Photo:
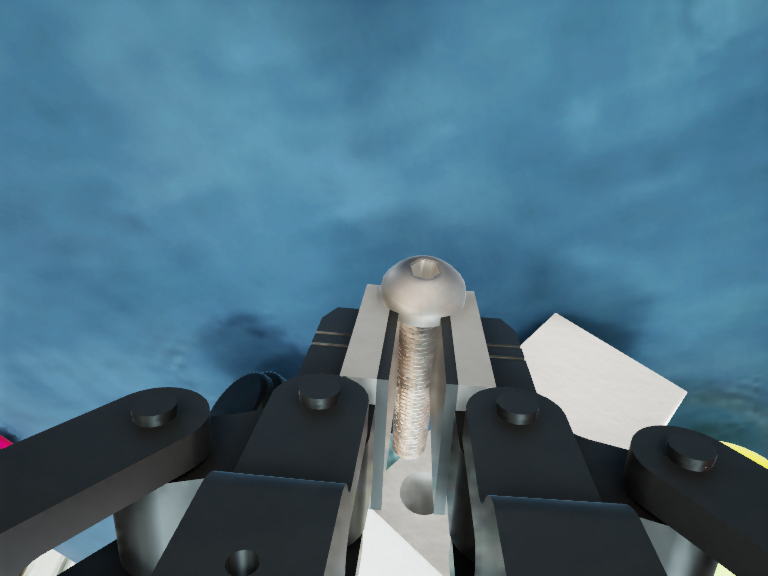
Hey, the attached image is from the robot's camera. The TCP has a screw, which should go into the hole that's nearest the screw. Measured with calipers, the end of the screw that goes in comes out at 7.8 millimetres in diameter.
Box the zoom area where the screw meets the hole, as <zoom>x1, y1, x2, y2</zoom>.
<zoom>280, 350, 500, 570</zoom>
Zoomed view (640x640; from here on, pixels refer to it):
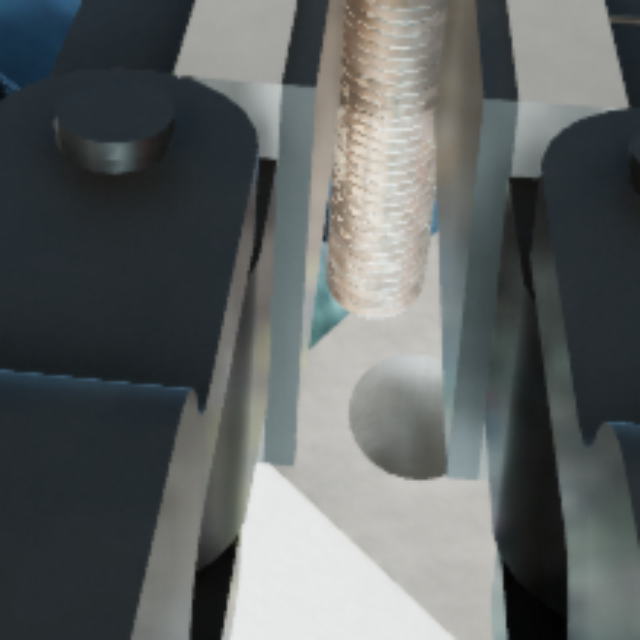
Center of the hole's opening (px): (415, 415)
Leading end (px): (374, 281)
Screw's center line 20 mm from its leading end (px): (388, 128)
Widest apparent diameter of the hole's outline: 136 px
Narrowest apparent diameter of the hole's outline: 124 px
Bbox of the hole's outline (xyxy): [349, 354, 482, 479]
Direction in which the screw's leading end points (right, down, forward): [-0.02, 0.73, 0.69]
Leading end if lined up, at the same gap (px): (438, 269)
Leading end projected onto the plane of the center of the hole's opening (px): (358, 427)
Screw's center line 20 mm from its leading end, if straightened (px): (391, 129)

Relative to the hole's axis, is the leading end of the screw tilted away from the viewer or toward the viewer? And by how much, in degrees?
0 deg

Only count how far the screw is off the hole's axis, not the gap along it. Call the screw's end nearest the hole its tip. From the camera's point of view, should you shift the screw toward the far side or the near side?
The far side

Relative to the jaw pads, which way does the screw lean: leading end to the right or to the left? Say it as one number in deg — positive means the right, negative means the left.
0

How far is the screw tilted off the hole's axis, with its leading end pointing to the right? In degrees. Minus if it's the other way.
1
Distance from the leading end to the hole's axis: 0.5 cm
